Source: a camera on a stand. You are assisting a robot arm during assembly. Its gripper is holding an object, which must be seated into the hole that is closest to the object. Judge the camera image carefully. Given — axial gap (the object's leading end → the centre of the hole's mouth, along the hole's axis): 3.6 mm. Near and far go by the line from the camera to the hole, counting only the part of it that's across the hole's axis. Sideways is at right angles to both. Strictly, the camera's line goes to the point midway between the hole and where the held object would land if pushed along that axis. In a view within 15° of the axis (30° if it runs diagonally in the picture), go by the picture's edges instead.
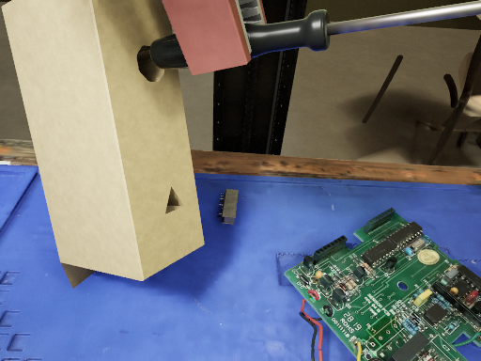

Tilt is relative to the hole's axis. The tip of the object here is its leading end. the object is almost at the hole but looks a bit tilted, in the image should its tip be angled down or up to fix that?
its tip should be angled down.
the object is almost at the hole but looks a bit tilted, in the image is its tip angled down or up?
its tip is angled up.
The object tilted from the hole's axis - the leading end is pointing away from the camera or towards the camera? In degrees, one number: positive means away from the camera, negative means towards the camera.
-8
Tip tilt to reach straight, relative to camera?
8° away from the camera.
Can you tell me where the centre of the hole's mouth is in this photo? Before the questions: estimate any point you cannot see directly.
(151, 63)
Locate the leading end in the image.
(155, 54)
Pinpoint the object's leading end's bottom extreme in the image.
(159, 68)
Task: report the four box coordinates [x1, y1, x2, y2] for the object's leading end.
[147, 40, 163, 68]
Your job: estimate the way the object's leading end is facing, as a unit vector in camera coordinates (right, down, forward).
[-0.92, -0.02, 0.40]
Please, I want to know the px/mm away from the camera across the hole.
2.0
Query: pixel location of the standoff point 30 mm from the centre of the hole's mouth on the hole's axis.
(218, 46)
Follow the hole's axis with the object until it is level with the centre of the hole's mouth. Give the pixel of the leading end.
(148, 56)
